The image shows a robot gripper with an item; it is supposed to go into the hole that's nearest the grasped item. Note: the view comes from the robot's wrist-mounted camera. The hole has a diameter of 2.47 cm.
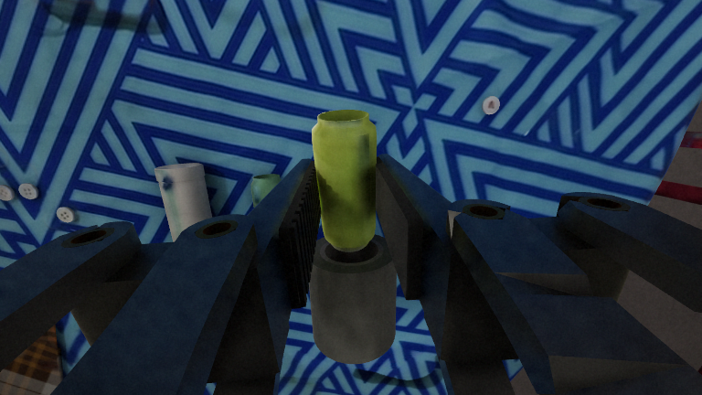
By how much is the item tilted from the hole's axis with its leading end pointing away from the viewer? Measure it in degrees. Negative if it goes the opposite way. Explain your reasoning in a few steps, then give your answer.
If it were straight, the item would be seen about 65° from end-on
It's seen about 50° from end-on
Its tail end leans 65 - 50 = 15° toward the viewer, so its leading end points away from the viewer
Answer: +15
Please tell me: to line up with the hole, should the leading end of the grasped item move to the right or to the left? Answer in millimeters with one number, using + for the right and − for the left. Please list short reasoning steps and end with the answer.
Leading end at (349, 238), hole at (351, 249)
Gap along the axis ≈ 4.3 mm
Pushed straight in, it lands at (350, 246)
Its miss has a component of 1.5 px to the left
Scale that way ≈ 2.15 px/mm
Offset = 1.5 / 2.15 = 0.7 mm
Answer: +0.7
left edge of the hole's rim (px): (324, 250)
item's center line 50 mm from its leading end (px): (344, 132)
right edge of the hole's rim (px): (378, 248)
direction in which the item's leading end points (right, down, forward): [0.04, 0.86, 0.51]
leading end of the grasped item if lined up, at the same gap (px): (351, 240)
